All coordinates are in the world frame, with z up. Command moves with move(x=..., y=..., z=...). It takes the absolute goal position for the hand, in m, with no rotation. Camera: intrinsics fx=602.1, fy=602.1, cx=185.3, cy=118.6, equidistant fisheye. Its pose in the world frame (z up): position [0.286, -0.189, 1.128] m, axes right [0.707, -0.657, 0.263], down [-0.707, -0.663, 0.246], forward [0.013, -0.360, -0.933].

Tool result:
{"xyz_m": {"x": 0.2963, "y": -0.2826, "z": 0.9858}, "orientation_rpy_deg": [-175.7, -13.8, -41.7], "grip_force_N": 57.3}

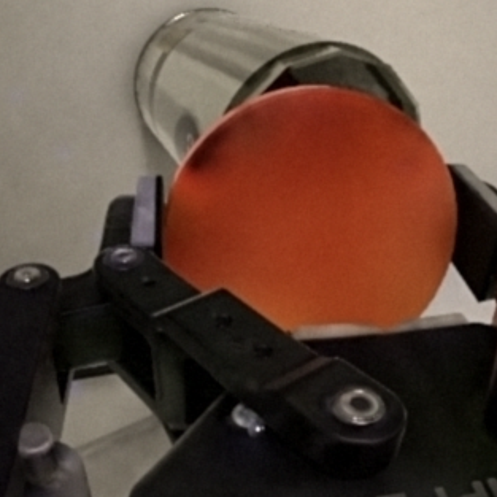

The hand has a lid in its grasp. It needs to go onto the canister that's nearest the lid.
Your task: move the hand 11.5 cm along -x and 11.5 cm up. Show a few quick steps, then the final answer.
Now at {"x": 0.2963, "y": -0.2826, "z": 0.9858}
Move by {"x": -0.1150, "y": 0.0000, "z": 0.1150}
x: 0.2963 - 0.1150 = 0.1813
y: -0.2826 + 0.0000 = -0.2826
z: 0.9858 + 0.1150 = 1.1008
Answer: move(x=0.1813, y=-0.2826, z=1.1008)
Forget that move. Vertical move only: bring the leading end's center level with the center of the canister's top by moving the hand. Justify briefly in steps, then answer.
Now at {"x": 0.2963, "y": -0.2826, "z": 0.9858}
Move by {"x": 0.0000, "y": 0.0000, "z": -0.0245}
x: 0.2963 + 0.0000 = 0.2963
y: -0.2826 + 0.0000 = -0.2826
z: 0.9858 - 0.0245 = 0.9613
Answer: move(x=0.2963, y=-0.2826, z=0.9613)
